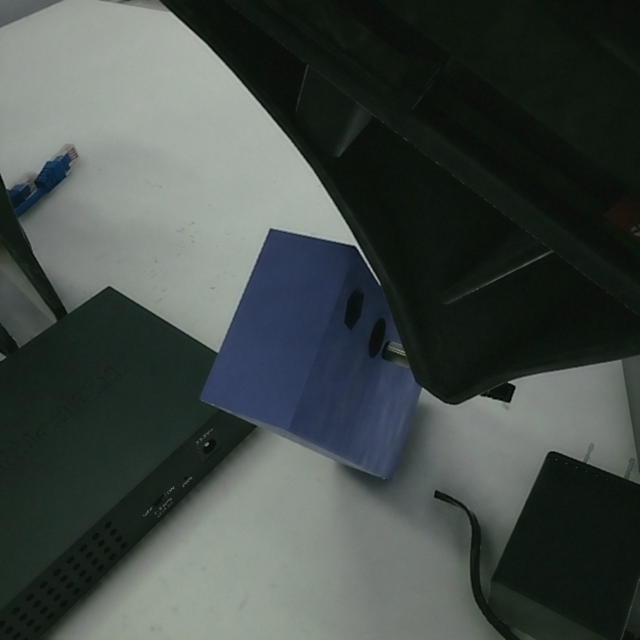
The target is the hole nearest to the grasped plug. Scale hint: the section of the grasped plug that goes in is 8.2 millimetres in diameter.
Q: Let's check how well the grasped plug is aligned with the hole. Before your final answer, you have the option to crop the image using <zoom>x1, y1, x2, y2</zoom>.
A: <zoom>330, 280, 450, 400</zoom>
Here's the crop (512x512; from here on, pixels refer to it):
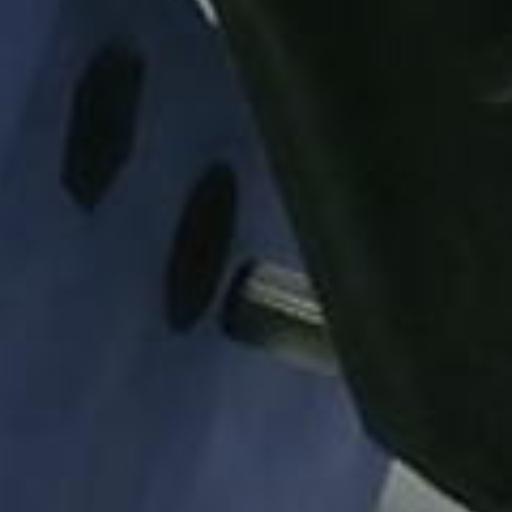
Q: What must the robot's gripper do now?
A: Tilt the grasped plug's tail end 4 degrees up in the image and 4 degrees towards the camera, pivoting on its leading end. Move the grasped plug 3 mm up in the image and 1 mm away from the camera. Then push it straight in.
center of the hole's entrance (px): (202, 246)
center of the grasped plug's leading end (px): (234, 296)
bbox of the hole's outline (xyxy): [164, 159, 237, 333]
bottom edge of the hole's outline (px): (178, 333)
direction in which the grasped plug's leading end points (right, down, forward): [-0.89, -0.31, 0.34]
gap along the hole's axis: 3 mm
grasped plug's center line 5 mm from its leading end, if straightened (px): (306, 316)
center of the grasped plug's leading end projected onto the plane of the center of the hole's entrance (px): (185, 282)
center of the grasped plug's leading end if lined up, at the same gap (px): (250, 259)
